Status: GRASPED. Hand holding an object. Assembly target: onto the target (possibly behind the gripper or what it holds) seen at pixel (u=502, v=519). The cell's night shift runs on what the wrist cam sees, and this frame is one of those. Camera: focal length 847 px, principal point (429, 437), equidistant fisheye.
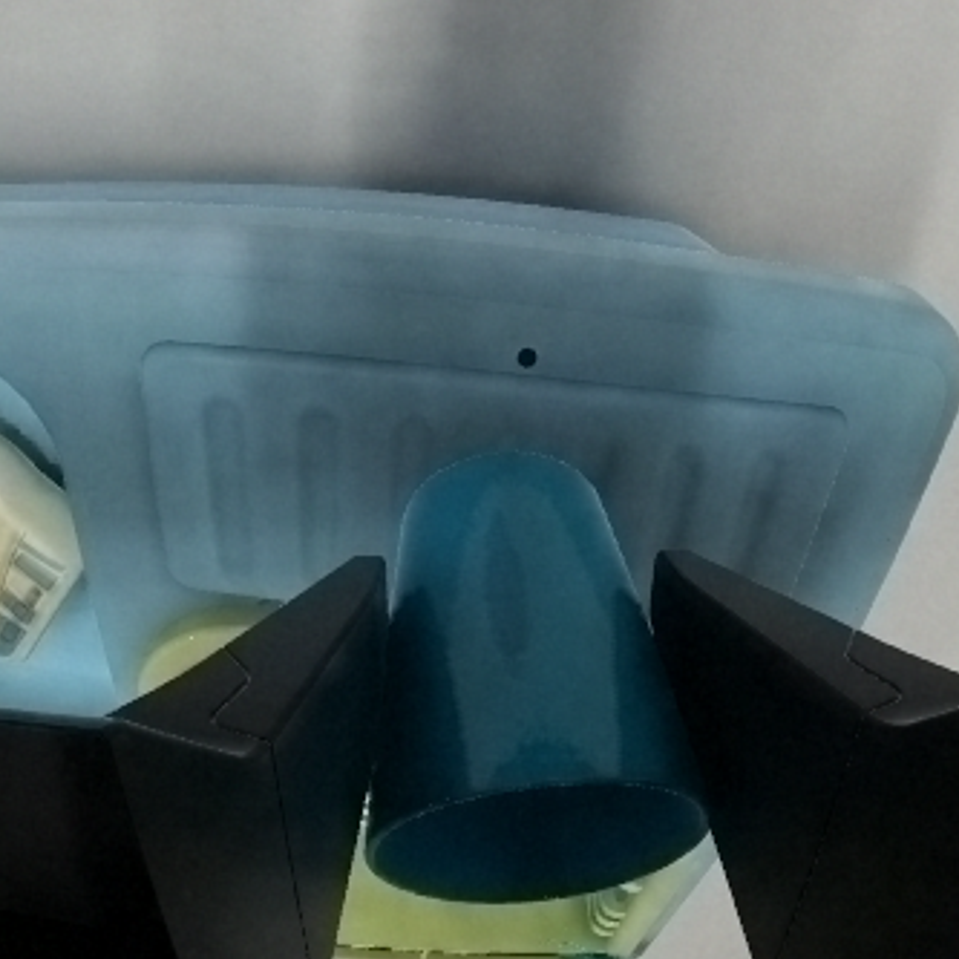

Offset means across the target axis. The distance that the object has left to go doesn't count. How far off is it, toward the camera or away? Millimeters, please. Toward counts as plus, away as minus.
+9.0 mm
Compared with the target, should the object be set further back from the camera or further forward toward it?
Further back
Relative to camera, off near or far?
Near
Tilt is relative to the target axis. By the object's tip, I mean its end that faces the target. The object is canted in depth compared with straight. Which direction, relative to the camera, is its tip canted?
Toward the camera
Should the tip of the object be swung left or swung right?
It should be swung right.
